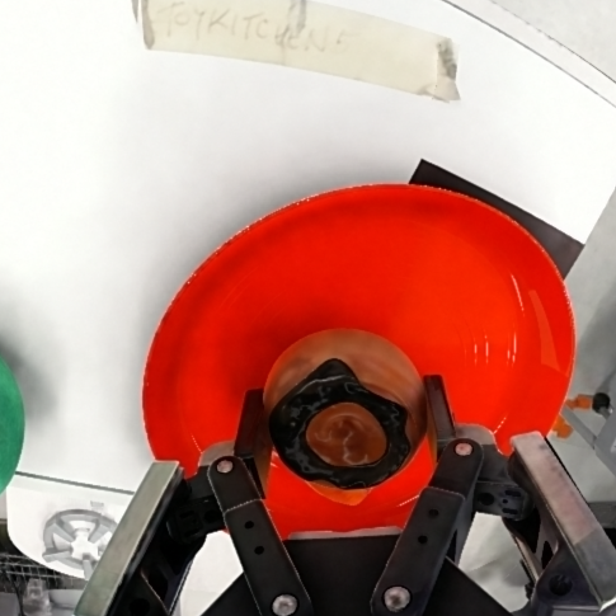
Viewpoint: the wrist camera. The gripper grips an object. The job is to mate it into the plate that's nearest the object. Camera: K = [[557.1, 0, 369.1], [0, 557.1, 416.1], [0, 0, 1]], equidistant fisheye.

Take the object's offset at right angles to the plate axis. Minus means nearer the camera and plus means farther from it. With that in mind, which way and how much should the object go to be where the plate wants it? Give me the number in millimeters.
+16.6 mm
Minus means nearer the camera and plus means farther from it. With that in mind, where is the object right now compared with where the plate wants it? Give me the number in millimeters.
-16.6 mm
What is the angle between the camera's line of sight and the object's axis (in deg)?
37
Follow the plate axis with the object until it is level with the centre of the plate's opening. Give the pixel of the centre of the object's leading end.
(342, 385)
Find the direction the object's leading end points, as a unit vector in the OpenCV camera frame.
[-0.04, -0.64, 0.77]
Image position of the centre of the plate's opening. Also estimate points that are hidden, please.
(373, 408)
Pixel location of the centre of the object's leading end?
(346, 394)
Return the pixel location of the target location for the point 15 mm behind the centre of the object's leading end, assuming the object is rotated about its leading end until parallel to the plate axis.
(355, 418)
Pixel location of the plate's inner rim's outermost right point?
(568, 328)
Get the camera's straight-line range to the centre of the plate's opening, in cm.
22.4 cm
